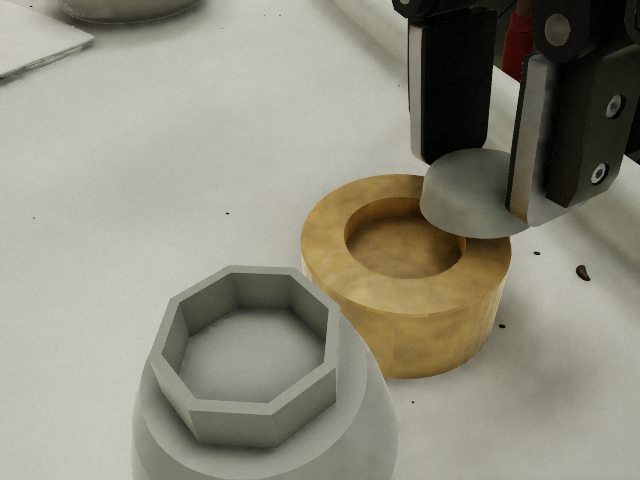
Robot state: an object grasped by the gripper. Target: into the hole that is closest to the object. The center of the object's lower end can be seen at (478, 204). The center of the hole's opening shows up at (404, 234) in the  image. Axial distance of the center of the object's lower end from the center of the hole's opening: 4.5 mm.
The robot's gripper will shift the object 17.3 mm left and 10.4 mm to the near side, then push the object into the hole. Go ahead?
No. Tilt the object's top 5° right and 6° to the near side, pivoting on its leading end. Then make that move, and guide it straight in.
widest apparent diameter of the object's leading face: 120 px
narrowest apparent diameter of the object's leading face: 62 px
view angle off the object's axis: 58°
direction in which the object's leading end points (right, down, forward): [0.08, 0.81, 0.58]
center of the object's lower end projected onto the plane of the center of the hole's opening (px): (475, 218)
